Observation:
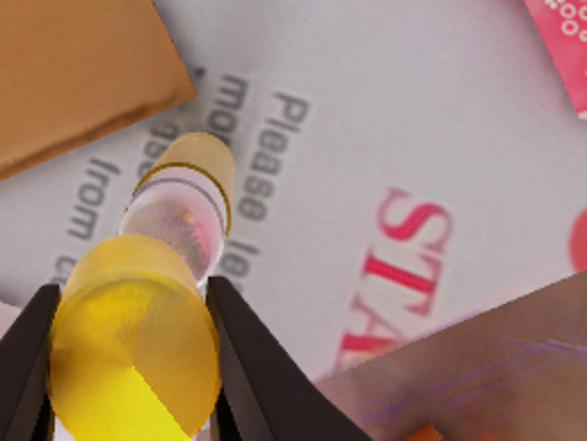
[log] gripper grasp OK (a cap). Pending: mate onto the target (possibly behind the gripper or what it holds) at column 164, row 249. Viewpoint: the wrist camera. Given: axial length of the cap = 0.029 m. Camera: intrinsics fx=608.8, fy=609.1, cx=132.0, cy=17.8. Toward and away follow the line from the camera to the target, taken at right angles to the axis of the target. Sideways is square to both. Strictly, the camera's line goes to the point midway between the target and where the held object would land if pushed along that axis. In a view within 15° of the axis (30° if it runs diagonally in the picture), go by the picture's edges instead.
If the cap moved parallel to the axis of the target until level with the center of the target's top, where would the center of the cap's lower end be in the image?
[136, 294]
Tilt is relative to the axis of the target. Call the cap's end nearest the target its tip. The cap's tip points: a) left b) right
a
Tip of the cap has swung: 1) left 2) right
1
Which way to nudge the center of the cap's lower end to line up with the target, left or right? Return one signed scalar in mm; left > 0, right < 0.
-1.4
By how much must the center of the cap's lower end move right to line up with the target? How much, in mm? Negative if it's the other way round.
1.4
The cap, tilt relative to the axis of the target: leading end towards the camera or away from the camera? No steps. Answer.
away
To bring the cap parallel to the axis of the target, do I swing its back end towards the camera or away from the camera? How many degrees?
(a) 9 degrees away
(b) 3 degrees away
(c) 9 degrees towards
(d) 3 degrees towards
a
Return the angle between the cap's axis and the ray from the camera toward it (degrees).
16 degrees
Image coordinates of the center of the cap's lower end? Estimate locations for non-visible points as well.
[131, 304]
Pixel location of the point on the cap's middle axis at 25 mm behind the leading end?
[133, 355]
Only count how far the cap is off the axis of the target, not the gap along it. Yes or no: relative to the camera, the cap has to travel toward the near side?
Yes
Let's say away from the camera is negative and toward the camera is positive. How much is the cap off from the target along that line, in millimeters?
-10.7 mm
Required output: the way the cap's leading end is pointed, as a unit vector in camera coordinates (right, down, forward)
[-0.01, 0.16, 0.99]
